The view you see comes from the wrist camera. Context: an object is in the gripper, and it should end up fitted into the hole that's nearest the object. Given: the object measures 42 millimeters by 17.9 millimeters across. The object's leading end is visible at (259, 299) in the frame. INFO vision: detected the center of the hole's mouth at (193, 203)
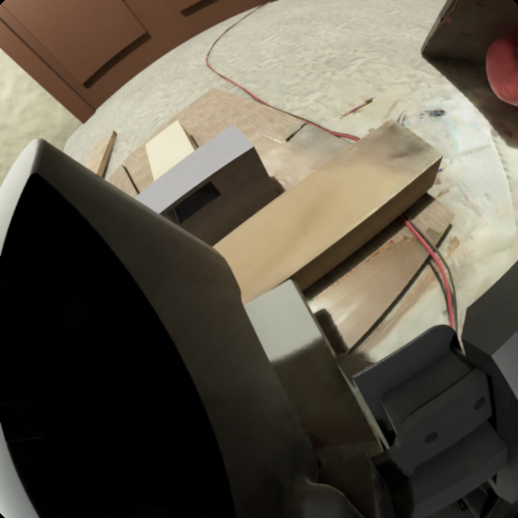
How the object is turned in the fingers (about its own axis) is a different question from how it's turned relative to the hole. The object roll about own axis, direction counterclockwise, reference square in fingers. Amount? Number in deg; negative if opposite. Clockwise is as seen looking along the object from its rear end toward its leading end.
-1
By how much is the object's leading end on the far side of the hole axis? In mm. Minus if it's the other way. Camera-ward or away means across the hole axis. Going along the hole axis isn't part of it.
-9
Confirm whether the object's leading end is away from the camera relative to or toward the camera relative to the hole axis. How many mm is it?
9 mm toward
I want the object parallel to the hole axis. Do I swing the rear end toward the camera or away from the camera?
Toward
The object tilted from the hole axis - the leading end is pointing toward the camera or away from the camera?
Toward
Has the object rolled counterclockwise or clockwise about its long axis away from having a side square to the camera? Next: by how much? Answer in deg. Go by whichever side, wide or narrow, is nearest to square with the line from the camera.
13° counterclockwise
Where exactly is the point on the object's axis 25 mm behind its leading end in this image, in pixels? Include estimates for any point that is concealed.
(281, 339)
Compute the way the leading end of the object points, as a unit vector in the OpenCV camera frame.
[-0.46, -0.84, 0.28]
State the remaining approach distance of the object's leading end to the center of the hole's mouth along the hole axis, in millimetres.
97 mm
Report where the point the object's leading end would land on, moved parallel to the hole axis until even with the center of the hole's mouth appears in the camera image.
(203, 189)
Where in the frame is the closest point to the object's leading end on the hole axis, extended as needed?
(244, 312)
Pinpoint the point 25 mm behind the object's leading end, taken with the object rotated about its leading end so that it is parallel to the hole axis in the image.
(281, 338)
